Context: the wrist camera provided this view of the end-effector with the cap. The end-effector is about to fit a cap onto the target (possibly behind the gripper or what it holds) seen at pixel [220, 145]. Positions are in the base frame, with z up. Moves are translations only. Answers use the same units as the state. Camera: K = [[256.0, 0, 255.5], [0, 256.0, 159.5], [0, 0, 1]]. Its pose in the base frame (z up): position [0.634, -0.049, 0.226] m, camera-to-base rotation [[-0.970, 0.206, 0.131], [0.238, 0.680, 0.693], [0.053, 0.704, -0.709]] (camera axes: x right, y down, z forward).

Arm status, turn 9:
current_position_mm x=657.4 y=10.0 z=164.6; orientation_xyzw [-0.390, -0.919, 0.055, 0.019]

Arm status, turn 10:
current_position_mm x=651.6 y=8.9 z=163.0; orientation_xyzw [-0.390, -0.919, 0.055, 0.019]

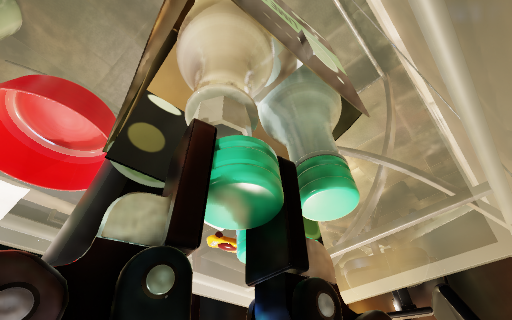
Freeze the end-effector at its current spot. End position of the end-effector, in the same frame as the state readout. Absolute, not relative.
x=651.6 y=8.9 z=163.0

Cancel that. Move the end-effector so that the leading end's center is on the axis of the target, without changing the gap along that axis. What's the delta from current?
x=4.0 y=-6.4 z=0.0

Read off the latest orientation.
[-0.390, -0.919, 0.055, 0.019]
